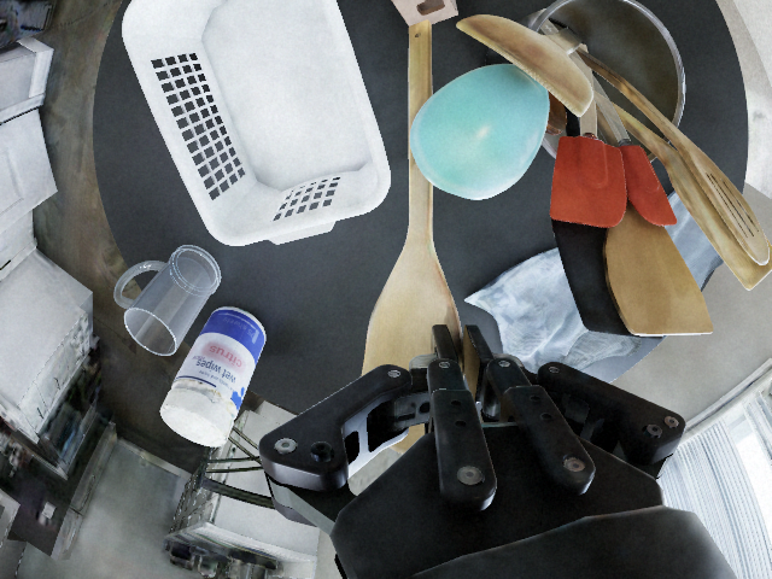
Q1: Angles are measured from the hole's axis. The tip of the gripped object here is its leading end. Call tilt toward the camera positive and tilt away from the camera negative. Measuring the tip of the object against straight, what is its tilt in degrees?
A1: +8°

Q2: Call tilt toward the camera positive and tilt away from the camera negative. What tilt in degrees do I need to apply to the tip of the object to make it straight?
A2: -8°

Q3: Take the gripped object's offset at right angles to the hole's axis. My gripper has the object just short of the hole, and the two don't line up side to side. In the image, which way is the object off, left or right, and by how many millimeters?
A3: Left, 10 mm

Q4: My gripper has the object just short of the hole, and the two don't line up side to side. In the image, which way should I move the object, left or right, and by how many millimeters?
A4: Right, 10 mm

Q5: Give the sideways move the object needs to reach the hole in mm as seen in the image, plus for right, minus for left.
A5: +10 mm

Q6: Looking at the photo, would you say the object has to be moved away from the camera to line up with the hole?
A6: No
